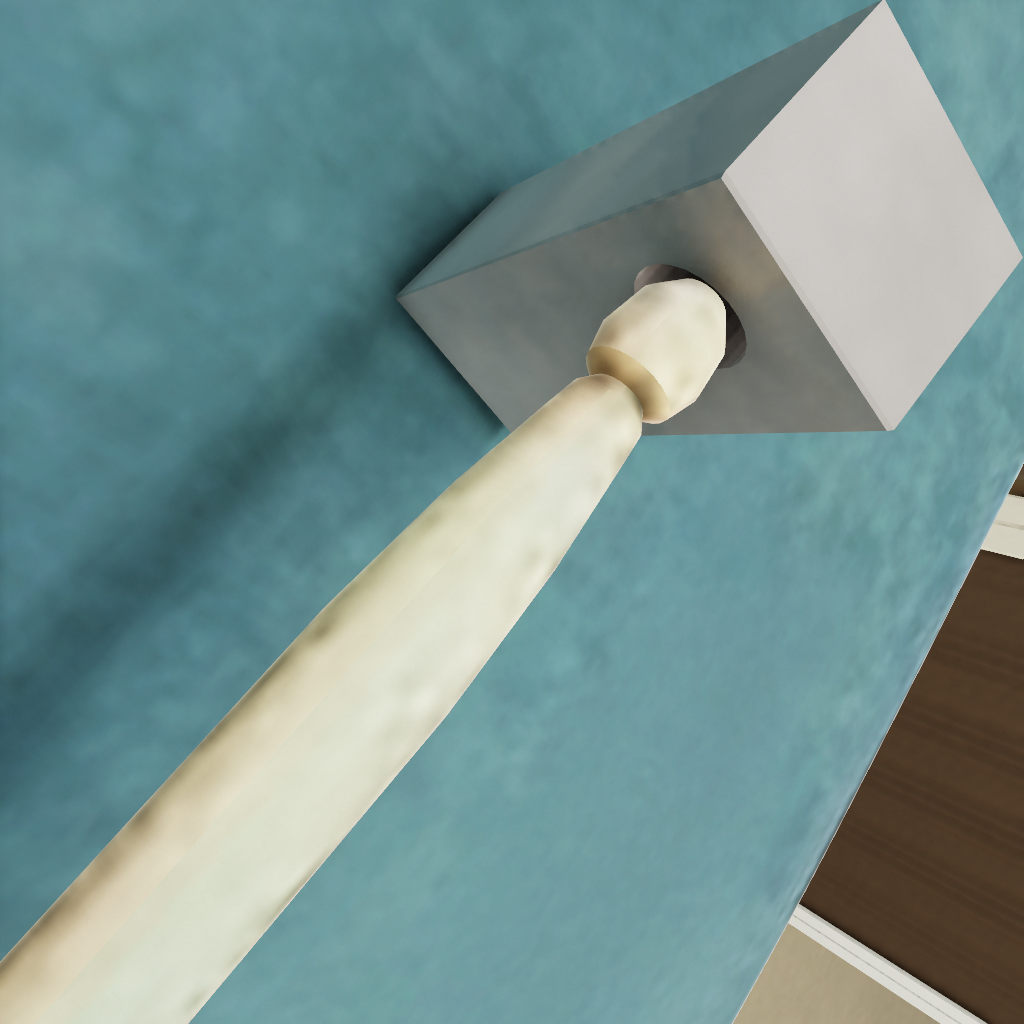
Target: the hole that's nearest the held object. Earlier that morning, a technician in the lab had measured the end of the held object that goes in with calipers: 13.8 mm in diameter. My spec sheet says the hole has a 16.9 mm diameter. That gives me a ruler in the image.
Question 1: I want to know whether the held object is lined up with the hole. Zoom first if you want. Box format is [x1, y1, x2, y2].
[370, 70, 950, 650]
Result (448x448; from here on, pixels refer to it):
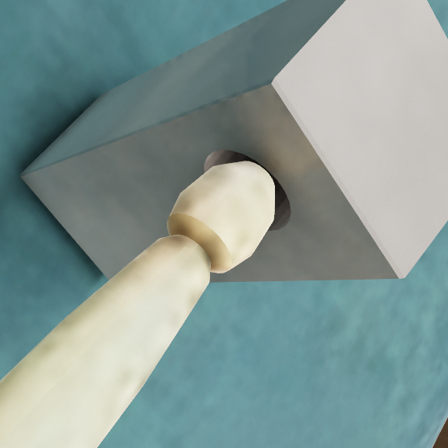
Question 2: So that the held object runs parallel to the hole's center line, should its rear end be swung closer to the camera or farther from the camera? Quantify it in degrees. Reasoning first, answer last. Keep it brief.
If it were straight, the held object would be seen about 56° from end-on
It's seen about 56° from end-on
Its rear end leans 56 - 56 = 0°
So: 0 degrees
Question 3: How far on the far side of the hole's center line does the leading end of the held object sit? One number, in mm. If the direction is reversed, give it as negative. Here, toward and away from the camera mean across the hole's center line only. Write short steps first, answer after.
Leading end at (261, 172), hole at (246, 191)
Gap along the axis ≈ 1.1 mm
Pushed straight in, it lands at (265, 167)
Its miss has a component of 31.2 px closer to the camera
Scale that way ≈ 3.59 px/mm
Offset = 31.2 / 3.59 = 8.7 mm
So: -8.7
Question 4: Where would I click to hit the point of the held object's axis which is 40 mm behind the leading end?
(93, 363)
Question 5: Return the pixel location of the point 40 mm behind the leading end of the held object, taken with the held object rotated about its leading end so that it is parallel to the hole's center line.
(92, 364)
